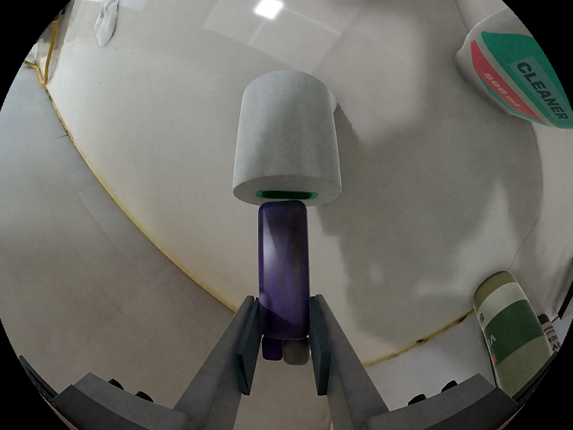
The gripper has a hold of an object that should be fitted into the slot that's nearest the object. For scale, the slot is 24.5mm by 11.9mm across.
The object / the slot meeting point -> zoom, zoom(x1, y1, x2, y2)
zoom(140, 140, 400, 400)
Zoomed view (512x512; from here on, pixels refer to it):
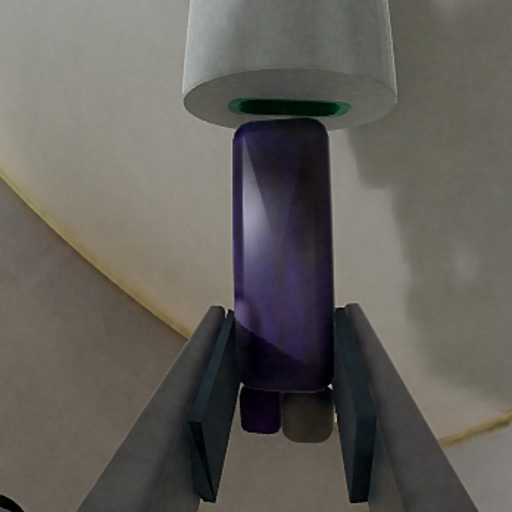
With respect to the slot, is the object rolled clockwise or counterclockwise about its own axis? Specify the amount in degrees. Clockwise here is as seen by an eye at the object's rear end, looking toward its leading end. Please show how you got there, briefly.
Across its leading end, its midline runs from (241, 123) to (321, 118)
Matched to the slot, that would run from (239, 120) to (320, 121)
So it's rolled about 18° counterclockwise
=> 18° counterclockwise
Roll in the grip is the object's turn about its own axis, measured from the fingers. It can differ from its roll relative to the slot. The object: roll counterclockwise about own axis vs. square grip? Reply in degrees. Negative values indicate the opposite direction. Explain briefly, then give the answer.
Across its leading end, its midline runs from (241, 123) to (321, 118)
Square in the fingers, that would run from (239, 122) to (321, 119)
So it's rolled about 10° counterclockwise
=> 10
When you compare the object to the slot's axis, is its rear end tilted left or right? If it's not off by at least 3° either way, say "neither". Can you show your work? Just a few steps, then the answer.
Leading end at (280, 120)
50 mm back along its center line: (284, 327)
If it were straight, that would be at (281, 326)
The difference has a component of 3.8 px right
At about 4.23 px/mm, that's 3.8 / 4.23 = 0.9 mm
Its rear end leans asin(0.9 / 50) = 1° that way, so its leading end points left
=> neither
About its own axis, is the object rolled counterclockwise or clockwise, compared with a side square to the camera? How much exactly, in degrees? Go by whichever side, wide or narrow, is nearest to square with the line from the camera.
11° counterclockwise
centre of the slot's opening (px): (289, 108)
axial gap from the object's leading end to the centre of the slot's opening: 2.2 mm
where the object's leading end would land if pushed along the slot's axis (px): (280, 112)
